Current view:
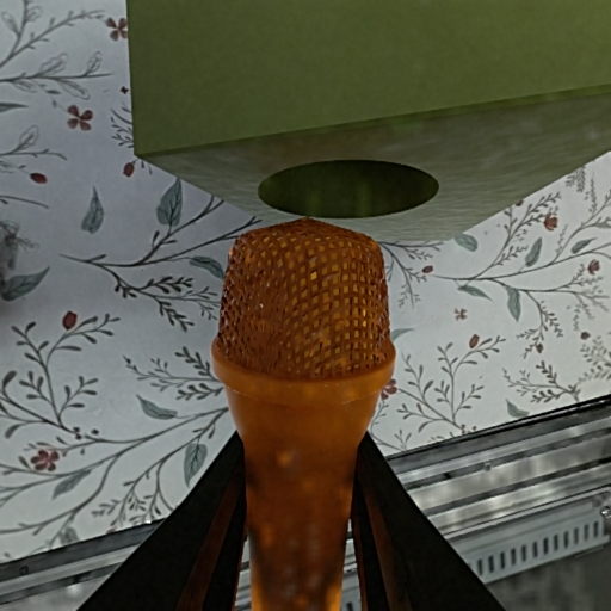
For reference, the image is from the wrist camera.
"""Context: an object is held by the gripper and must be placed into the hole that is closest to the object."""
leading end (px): (307, 216)
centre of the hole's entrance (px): (343, 199)
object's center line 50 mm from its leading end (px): (301, 392)
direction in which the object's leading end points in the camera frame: [0.03, -0.97, -0.22]
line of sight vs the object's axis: 83°
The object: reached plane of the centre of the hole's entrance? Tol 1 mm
no
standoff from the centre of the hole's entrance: 7.9 mm
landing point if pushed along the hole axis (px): (308, 184)
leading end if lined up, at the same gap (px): (342, 226)
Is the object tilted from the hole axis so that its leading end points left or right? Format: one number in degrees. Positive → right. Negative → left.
1
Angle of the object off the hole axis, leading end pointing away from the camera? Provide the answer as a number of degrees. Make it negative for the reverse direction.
-6
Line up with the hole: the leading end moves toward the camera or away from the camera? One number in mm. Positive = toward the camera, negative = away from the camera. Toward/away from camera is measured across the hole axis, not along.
-11.8
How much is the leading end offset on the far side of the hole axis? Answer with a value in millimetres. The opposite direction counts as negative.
-11.8
